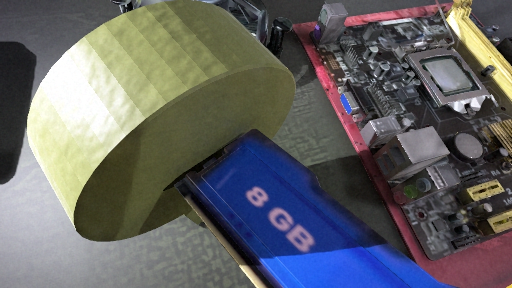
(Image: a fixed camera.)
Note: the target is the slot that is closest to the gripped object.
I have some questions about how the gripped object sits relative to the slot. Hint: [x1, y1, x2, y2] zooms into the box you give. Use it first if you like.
[110, 48, 350, 288]
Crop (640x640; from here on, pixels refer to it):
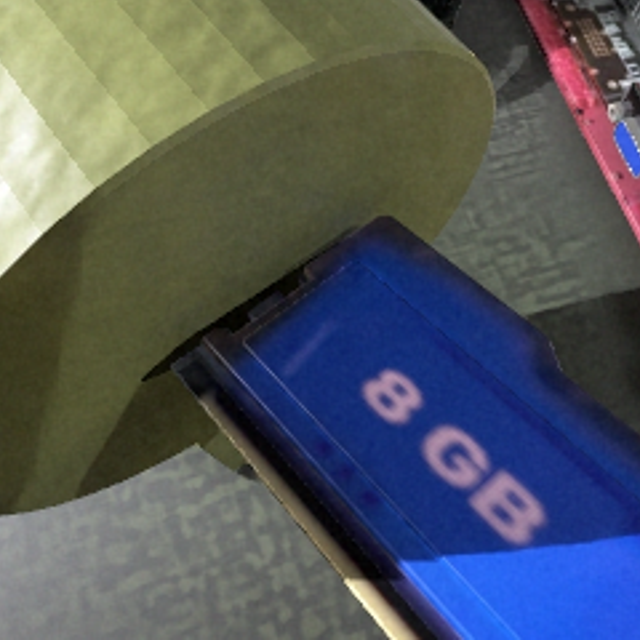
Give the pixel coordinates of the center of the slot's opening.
[255, 306]
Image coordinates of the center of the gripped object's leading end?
[283, 291]
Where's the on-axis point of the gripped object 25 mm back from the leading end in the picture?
[416, 420]
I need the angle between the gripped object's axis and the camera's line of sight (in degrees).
53
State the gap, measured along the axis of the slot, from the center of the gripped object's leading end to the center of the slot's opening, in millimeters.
2.5
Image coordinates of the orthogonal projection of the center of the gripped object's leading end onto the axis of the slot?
[266, 320]
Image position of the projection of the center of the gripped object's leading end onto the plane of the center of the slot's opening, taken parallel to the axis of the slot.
[271, 276]
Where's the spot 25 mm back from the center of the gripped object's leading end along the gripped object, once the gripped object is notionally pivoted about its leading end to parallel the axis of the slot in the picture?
[410, 449]
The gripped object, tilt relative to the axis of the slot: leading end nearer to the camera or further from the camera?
further
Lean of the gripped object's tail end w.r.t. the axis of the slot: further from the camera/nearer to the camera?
nearer
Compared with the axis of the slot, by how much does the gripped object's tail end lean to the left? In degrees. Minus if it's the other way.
-5
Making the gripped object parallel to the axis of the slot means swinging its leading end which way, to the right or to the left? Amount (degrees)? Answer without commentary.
5° right
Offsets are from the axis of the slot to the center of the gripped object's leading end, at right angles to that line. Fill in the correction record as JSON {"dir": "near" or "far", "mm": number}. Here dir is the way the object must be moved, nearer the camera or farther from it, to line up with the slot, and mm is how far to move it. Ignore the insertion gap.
{"dir": "far", "mm": 4.9}
